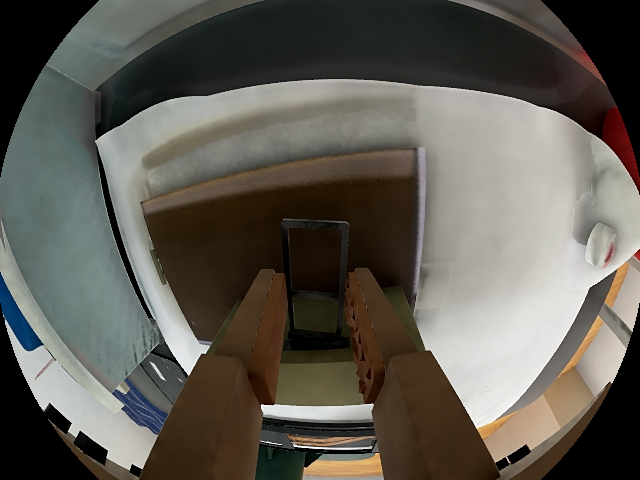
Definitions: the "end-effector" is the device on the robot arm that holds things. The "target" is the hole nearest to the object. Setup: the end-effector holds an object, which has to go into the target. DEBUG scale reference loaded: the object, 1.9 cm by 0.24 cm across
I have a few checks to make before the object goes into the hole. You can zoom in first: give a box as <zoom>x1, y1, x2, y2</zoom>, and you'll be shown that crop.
<zoom>200, 190, 430, 420</zoom>
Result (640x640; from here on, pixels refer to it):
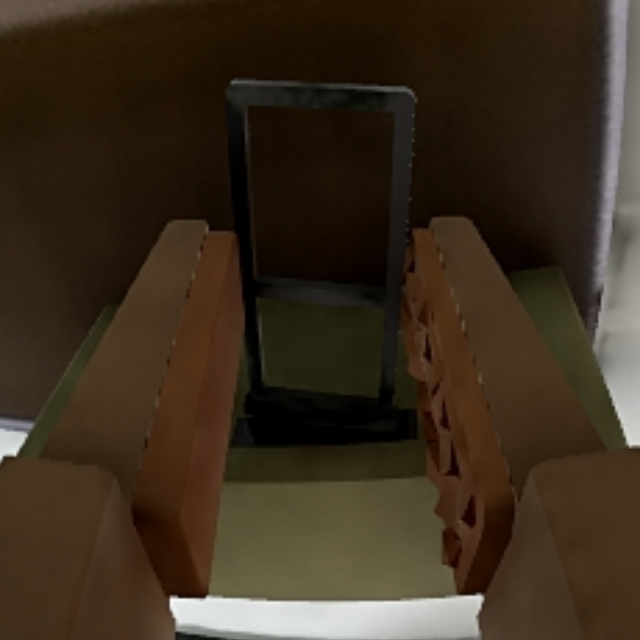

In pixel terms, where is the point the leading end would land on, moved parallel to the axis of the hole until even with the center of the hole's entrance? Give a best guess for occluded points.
(324,430)

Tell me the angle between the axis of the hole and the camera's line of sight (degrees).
43°

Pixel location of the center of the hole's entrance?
(323,429)

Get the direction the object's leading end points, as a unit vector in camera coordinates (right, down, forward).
[0.00, 0.92, 0.39]

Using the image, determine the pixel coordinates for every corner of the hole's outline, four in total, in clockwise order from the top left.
(245,418), (408,410), (408,439), (238,445)

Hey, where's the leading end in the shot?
(320,417)

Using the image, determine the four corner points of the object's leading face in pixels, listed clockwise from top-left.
(249,401), (398,418), (396,432), (244,414)

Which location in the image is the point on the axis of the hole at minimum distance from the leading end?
(319,417)

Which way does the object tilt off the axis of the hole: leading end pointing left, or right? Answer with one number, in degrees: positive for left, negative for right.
9

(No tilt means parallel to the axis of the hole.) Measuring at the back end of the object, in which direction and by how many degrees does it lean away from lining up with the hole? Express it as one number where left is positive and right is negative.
-9°

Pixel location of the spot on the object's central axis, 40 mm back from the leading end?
(317,113)

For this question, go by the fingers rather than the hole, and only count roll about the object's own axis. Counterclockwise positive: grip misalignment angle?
-10°

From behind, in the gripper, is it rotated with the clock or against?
with

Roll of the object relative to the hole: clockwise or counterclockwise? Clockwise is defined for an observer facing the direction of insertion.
clockwise

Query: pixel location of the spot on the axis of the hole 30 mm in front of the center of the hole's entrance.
(271,229)
